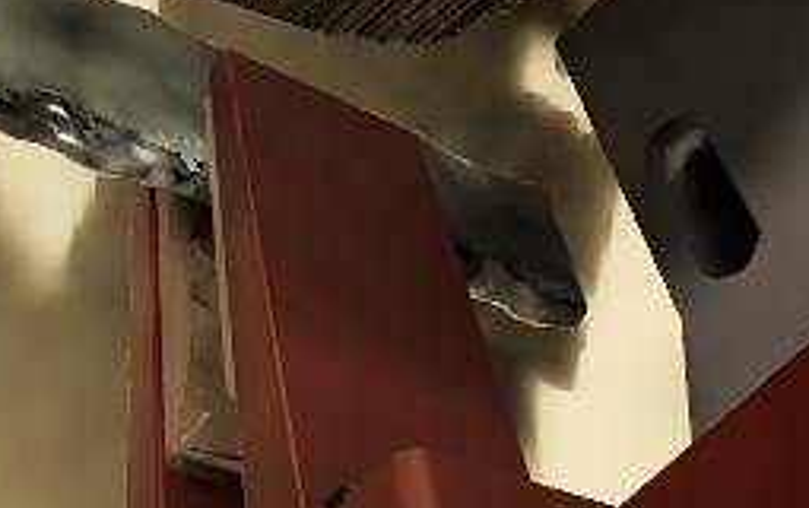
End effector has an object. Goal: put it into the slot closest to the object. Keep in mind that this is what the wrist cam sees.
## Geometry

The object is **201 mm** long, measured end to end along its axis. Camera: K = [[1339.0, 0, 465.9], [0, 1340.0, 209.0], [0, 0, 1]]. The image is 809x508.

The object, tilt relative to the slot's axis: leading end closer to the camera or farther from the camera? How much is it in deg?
closer, 5.9 degrees
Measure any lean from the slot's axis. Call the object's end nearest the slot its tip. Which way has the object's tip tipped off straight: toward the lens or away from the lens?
Toward the lens, by 5.9°.
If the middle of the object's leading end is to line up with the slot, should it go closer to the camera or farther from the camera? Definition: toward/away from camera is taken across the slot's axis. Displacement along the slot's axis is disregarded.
closer
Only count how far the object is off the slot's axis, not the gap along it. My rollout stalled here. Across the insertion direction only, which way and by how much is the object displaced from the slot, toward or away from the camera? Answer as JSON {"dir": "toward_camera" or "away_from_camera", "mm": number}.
{"dir": "away_from_camera", "mm": 13.1}
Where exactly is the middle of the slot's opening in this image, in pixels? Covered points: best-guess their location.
(697, 195)
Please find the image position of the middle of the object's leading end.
(561, 263)
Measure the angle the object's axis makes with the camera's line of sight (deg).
53.1 degrees
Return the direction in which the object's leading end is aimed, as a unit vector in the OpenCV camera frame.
[0.78, 0.33, 0.53]
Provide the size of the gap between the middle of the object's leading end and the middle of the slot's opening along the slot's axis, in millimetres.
3.0 mm
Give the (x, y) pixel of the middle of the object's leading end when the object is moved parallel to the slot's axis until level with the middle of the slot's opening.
(578, 270)
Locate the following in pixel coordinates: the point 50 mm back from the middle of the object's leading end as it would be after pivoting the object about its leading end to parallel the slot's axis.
(217, 125)
